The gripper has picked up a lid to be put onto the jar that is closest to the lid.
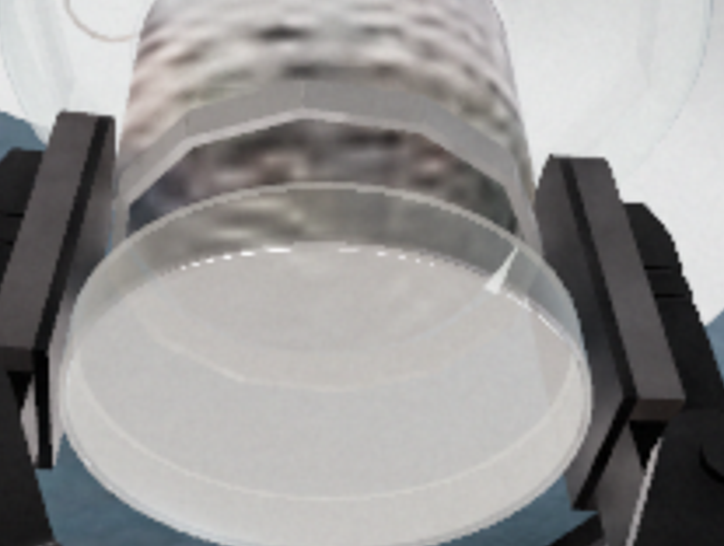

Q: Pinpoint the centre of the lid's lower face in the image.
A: [323, 362]

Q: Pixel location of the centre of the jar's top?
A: [323, 266]

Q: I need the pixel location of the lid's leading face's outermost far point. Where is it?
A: [323, 500]

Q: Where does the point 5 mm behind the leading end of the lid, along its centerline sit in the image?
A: [323, 400]

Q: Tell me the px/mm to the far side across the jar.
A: 5.4

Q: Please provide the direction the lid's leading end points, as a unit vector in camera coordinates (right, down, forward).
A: [0.02, -0.59, 0.81]

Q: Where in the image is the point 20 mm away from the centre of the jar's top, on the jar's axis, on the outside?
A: [323, 417]

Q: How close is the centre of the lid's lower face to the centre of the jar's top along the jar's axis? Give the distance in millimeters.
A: 10 mm

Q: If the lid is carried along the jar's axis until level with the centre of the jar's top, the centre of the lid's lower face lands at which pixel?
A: [323, 289]

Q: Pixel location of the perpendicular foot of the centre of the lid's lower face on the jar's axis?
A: [323, 339]

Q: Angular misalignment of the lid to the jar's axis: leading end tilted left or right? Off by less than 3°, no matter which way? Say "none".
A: none

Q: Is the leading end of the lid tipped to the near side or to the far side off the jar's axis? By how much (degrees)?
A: 1° to the far side

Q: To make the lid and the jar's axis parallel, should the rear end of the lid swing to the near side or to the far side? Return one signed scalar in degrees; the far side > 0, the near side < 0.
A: 1

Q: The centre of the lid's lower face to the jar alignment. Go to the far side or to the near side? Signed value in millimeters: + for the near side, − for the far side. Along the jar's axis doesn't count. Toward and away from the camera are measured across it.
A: 4

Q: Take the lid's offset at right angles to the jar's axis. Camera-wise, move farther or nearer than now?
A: Nearer
